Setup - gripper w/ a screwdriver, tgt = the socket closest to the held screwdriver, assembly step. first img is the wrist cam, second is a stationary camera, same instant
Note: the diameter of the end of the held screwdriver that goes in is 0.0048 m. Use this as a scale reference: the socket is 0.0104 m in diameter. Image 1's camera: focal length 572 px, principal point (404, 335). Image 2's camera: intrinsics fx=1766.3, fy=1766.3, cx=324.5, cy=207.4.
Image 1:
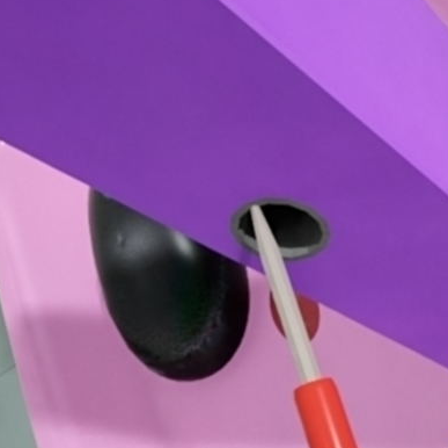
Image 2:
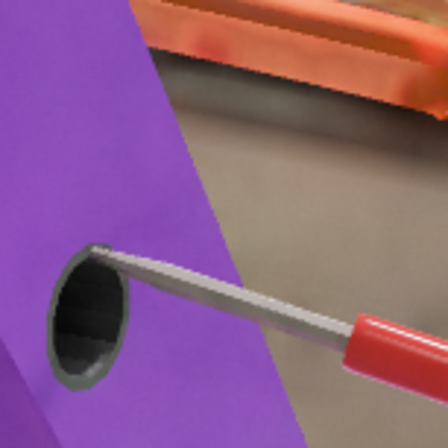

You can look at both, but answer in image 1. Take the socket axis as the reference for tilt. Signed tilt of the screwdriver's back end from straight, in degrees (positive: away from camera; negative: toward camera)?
+8.6°

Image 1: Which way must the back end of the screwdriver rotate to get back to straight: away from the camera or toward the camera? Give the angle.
Toward the camera, 8.6°

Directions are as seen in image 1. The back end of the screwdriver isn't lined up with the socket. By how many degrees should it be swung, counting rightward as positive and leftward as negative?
-20.6°

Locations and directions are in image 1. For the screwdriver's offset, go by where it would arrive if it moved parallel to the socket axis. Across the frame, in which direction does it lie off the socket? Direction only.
left

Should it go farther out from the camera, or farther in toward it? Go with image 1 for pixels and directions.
Farther out from the camera, 5.1 mm.

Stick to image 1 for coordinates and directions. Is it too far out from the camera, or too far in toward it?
Too far in toward the camera, 5.1 mm.
